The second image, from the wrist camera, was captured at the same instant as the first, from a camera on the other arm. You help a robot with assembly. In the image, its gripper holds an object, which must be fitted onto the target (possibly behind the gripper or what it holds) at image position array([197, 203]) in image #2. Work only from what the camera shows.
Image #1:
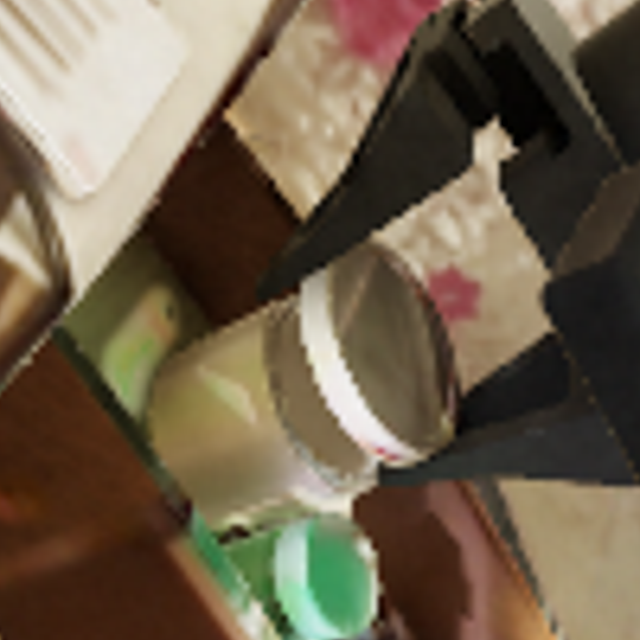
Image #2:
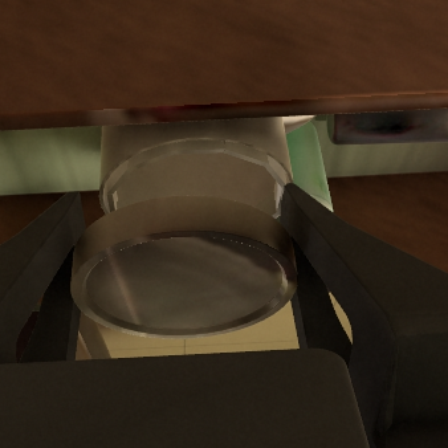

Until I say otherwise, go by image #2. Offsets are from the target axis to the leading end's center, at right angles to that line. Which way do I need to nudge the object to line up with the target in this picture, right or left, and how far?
Right, 4 mm
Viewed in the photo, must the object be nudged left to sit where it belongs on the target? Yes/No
No
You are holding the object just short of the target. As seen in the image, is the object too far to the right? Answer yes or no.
No
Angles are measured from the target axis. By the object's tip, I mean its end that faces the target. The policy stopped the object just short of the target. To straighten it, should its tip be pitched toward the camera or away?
Its tip should be pitched toward the camera.
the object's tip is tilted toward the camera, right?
no
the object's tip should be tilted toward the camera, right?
yes
